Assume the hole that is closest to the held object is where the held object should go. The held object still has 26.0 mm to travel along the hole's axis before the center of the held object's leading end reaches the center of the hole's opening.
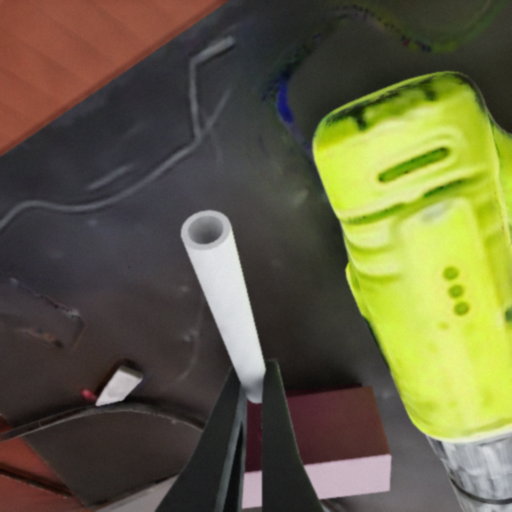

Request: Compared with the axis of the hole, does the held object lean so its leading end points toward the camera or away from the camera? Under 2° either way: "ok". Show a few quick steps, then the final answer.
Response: Leading end at [257, 390]
50 mm back along its center line: [233, 315]
If it were straight, that would be at [217, 274]
The difference has a component of 39.3 px toward the camera
At about 3.22 px/mm, that's 39.3 / 3.22 = 12.2 mm
Its back end leans asin(12.2 / 50) = 14° that way, so its leading end points away from the camera
Final answer: away
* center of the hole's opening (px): [270, 431]
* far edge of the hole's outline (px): [266, 419]
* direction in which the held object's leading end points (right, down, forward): [0.10, 0.57, 0.82]
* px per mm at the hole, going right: 2.9
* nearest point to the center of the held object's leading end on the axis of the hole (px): [257, 391]
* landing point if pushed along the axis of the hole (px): [271, 430]
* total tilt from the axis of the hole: 14°
